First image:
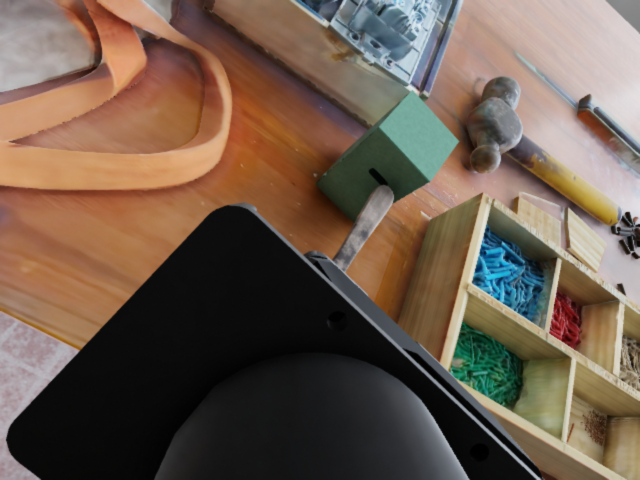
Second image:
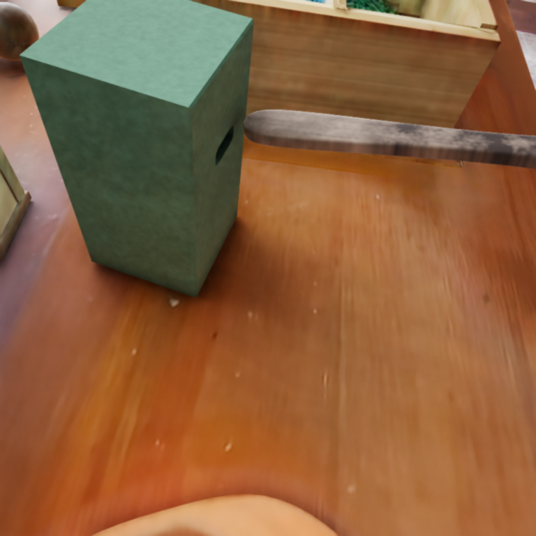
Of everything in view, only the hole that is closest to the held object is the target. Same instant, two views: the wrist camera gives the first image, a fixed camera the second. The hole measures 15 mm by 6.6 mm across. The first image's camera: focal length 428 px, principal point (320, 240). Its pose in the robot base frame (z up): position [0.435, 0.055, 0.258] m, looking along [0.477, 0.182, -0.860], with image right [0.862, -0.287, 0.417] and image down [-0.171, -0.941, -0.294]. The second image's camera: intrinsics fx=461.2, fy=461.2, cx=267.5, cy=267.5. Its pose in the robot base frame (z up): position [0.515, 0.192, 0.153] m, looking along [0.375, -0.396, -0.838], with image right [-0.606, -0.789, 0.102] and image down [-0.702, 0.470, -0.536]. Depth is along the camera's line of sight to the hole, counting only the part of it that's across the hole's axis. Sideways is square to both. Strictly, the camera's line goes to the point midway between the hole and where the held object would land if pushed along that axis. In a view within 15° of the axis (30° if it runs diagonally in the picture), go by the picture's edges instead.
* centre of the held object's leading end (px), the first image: (387, 189)
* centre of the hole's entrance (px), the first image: (378, 177)
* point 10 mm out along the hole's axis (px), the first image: (370, 187)
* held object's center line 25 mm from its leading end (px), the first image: (373, 211)
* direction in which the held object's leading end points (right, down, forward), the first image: [0.43, -0.59, 0.69]
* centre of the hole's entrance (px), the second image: (224, 144)
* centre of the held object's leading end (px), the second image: (245, 124)
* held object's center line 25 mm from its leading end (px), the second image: (324, 132)
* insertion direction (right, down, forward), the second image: [-0.94, -0.32, 0.09]
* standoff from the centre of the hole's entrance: 0.32 cm
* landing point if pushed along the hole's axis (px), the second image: (235, 121)
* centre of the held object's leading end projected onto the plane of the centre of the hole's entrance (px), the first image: (390, 186)
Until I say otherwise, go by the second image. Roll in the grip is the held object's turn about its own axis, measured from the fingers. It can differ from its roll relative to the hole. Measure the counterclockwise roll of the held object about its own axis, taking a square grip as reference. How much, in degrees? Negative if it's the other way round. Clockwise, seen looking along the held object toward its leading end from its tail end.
0
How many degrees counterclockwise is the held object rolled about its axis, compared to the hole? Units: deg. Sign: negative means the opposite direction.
1
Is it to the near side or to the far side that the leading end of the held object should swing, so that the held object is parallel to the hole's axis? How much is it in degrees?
9° to the near side
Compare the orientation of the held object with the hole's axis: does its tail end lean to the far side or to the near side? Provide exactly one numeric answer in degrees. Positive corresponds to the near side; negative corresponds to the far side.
9
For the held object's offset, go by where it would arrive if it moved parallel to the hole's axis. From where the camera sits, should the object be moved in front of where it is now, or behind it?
in front
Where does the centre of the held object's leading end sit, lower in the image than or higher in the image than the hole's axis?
higher
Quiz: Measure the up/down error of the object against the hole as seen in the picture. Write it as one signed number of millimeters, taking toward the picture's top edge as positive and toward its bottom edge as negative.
+7.6 mm
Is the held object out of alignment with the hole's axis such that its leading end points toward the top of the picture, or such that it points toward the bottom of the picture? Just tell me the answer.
down
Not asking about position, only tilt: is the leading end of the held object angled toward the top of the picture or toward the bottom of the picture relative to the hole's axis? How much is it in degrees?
10° down
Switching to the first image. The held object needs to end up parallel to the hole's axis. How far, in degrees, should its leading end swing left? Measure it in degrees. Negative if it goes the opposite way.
-3
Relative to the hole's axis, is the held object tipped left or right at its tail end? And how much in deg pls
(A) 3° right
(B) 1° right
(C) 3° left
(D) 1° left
A
